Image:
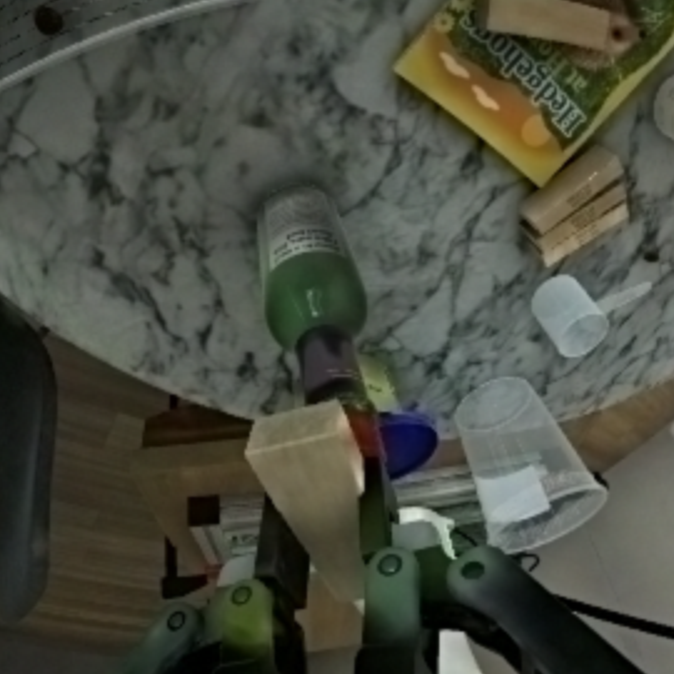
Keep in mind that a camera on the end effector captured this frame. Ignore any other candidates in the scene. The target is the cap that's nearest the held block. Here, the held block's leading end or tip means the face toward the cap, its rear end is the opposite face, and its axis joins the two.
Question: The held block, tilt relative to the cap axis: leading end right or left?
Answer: right

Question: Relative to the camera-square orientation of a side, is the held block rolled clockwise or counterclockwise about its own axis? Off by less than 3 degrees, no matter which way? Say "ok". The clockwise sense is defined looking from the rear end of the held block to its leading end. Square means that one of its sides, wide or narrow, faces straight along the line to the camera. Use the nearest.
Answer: counterclockwise
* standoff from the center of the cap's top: 12.5 mm
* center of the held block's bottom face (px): (338, 498)

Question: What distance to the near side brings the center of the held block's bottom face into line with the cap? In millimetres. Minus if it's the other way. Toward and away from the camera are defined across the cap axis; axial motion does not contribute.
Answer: -4.7
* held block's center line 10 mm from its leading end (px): (338, 522)
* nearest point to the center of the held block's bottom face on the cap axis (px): (361, 500)
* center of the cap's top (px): (354, 468)
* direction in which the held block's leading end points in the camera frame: [-0.04, -0.55, 0.83]
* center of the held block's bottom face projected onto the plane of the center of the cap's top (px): (331, 465)

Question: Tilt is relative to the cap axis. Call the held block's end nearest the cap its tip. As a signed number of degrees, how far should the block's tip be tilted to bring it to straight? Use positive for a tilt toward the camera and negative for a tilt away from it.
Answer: +17°

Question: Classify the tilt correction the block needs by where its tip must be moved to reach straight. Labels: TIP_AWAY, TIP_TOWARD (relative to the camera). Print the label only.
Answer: TIP_TOWARD
